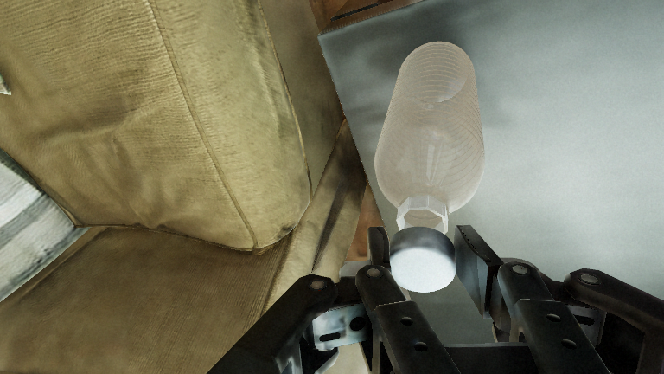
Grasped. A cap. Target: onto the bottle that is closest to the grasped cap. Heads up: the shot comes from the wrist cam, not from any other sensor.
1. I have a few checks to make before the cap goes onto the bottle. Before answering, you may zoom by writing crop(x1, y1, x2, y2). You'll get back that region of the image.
crop(400, 200, 500, 300)
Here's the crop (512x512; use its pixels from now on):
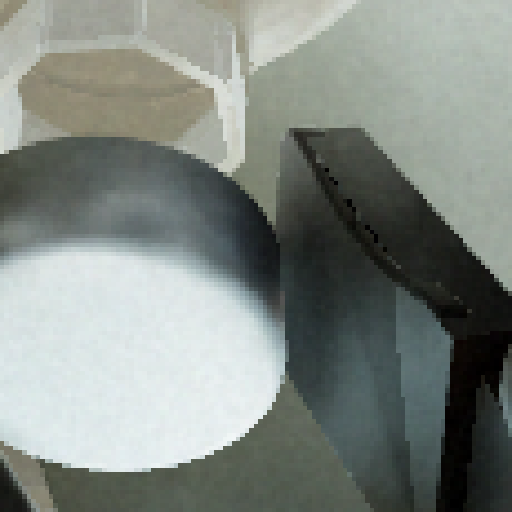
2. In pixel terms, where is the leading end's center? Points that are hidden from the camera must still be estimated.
(103,255)
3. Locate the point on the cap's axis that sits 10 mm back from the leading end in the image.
(99,339)
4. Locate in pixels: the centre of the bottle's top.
(110,131)
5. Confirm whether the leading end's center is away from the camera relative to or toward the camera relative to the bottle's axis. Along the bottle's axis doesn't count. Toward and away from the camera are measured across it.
Away
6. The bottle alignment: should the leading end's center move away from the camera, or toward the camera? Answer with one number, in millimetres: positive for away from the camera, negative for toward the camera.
-3
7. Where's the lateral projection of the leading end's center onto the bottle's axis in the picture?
(102,233)
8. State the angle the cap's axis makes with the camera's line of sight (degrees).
46
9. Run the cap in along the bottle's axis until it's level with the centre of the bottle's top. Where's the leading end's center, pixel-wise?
(111,153)
